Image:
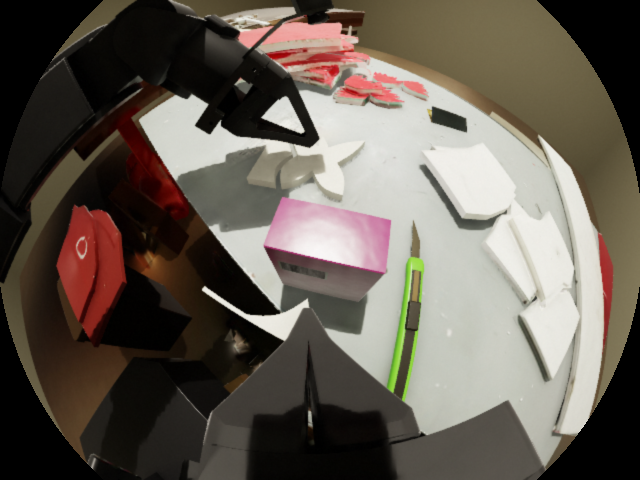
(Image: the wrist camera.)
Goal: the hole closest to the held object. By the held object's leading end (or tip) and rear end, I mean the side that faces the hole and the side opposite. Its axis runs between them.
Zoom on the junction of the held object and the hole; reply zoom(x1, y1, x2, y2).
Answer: zoom(240, 230, 360, 350)
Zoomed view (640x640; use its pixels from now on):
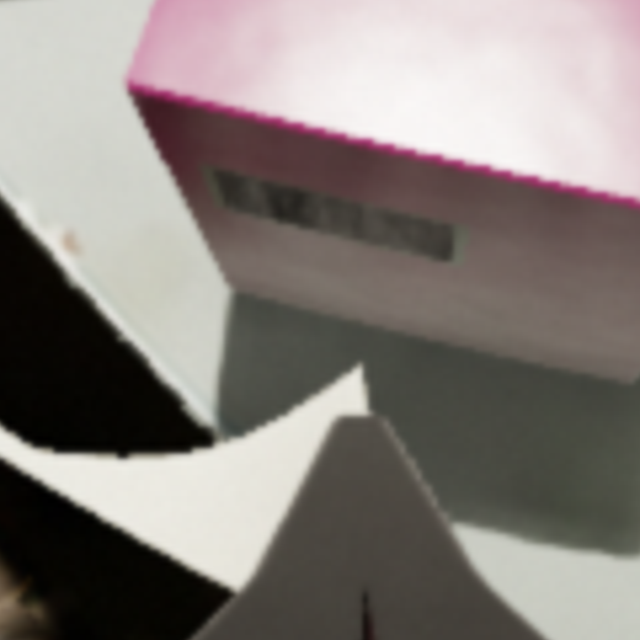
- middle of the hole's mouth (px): [334, 217]
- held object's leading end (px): [361, 375]
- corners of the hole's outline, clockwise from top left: [210, 167], [455, 226], [451, 262], [227, 208]
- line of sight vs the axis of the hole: 73°
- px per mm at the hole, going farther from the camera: 2.8
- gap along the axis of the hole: 15.4 mm
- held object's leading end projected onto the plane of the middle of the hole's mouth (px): [397, 240]
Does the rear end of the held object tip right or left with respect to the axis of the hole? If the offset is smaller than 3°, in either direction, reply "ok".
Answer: left
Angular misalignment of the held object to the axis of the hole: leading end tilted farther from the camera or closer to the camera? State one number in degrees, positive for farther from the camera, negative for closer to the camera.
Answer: +2
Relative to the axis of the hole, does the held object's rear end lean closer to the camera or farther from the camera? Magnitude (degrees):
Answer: 2° closer
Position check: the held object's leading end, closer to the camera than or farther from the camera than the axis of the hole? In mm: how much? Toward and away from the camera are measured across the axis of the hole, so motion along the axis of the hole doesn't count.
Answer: 2.1 mm farther
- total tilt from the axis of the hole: 13°
